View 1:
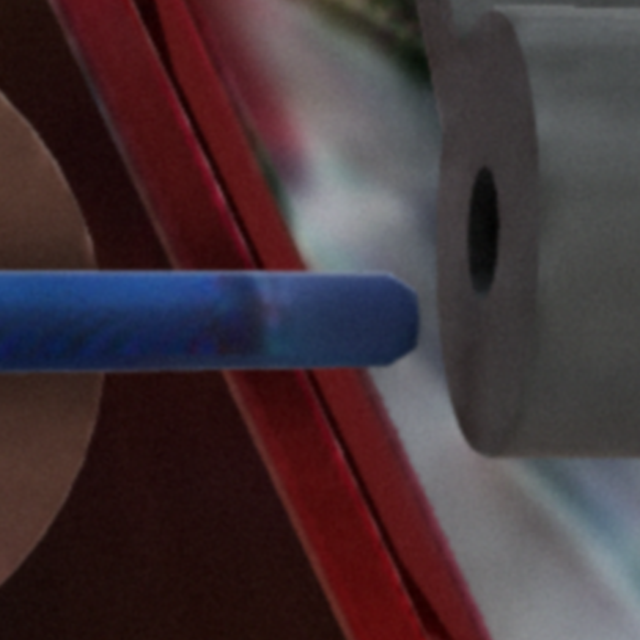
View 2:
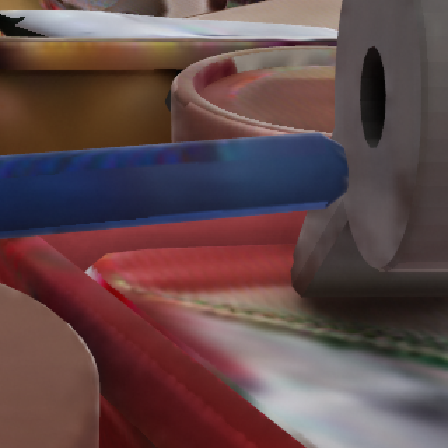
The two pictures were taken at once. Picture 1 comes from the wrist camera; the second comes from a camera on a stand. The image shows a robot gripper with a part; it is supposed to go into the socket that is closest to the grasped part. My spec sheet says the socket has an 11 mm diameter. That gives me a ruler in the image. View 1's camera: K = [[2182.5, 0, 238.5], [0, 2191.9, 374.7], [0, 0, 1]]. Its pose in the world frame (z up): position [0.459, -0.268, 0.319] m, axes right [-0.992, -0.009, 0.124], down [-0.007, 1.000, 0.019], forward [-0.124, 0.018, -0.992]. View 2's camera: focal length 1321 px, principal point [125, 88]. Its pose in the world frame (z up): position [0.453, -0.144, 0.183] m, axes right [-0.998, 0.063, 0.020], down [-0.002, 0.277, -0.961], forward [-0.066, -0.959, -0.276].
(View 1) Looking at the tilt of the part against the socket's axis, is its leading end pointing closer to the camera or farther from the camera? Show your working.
If it were straight, the part would be seen about 78° from end-on
It's seen about 83° from end-on
Its rear end leans 83 - 78 = 5° farther from the camera, so its leading end points closer to the camera
=> closer

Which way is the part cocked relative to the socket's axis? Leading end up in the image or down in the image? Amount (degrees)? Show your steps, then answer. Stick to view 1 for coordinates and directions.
Leading end at [415, 319]
30 mm back along its center line: [57, 321]
If it were straight, that would be at [57, 315]
The difference has a component of 6.7 px down in the image
At about 12.1 px/mm, that's 6.7 / 12.1 = 0.6 mm
Its rear end leans asin(0.6 / 30) = 1° that way, so its leading end points up in the image
=> up, 1°

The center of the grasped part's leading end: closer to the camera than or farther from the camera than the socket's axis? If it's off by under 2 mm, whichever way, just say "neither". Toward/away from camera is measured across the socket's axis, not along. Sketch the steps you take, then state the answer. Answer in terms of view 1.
View 1: leading end at [415, 319], socket at [482, 233]
View 2: leading end at [342, 168], socket at [372, 97]
Let g be the gap along the axis, d the offset away from view 1's camera, and s the offset downward in view 1
s ≈ 7.2 mm
In view 1 it looks 5.5 mm out along the axis: 0.97 g + 0.23 d = 5.5
In view 2 it looks 7.3 mm across the axis (down is positive): 0.95 d + 0.31 s = 7.3
Solving: g = 4.4 mm, d = 5.3 mm
=> farther

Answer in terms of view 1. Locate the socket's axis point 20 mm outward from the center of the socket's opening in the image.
[240, 229]

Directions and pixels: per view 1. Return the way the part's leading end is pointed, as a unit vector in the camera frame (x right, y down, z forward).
[1.00, -0.01, 0.04]

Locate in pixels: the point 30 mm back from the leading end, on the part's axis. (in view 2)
[49, 193]

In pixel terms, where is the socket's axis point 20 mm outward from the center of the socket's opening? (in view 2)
[185, 97]

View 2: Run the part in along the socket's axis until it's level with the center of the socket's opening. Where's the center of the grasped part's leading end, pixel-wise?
[385, 168]

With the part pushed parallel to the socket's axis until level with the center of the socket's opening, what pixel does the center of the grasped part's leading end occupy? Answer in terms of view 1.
[466, 320]

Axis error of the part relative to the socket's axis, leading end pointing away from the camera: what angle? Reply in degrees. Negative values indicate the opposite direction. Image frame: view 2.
-1
